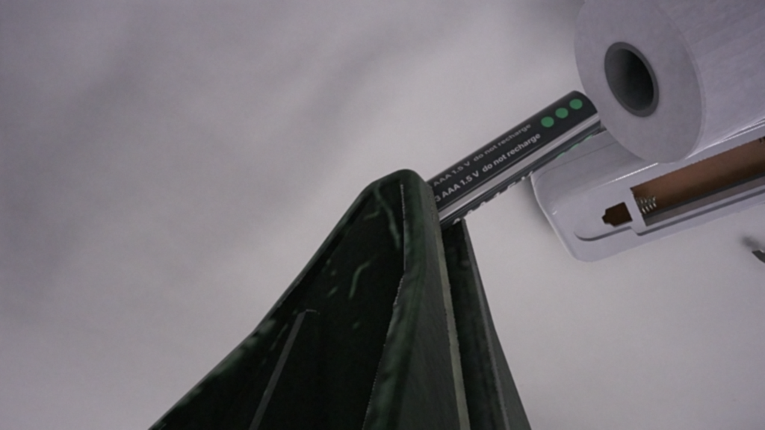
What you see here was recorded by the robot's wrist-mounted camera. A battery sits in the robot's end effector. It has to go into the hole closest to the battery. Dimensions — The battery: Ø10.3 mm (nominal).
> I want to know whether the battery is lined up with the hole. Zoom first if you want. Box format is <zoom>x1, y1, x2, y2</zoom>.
<zoom>360, 0, 730, 370</zoom>
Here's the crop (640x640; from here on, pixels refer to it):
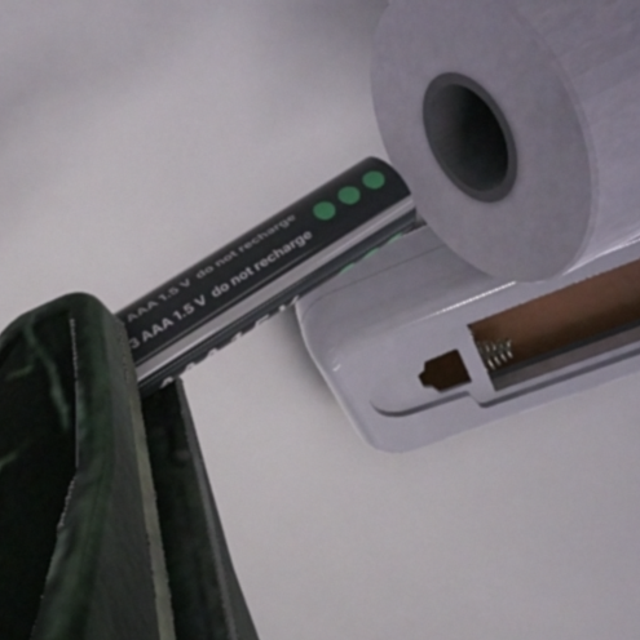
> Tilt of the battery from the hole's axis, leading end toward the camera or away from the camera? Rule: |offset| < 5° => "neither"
neither
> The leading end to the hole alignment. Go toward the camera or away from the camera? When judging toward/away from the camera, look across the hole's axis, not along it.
Away
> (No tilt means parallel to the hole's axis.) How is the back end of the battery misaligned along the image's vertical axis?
Tilted down
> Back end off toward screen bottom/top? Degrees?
Toward screen bottom, 5.3°
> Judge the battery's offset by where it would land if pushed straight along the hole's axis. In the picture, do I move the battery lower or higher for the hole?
Move it higher in the picture.
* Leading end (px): (389, 191)
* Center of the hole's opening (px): (467, 138)
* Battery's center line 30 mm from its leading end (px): (183, 321)
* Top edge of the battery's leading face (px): (367, 155)
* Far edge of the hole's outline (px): (439, 153)
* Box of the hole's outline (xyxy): [430, 83, 508, 191]
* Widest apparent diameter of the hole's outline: 115 px
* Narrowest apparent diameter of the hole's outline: 67 px
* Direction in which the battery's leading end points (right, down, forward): [0.84, -0.53, 0.11]
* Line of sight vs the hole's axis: 58.6°
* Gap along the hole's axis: 13 mm
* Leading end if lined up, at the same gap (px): (376, 184)
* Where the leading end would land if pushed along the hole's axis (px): (482, 145)
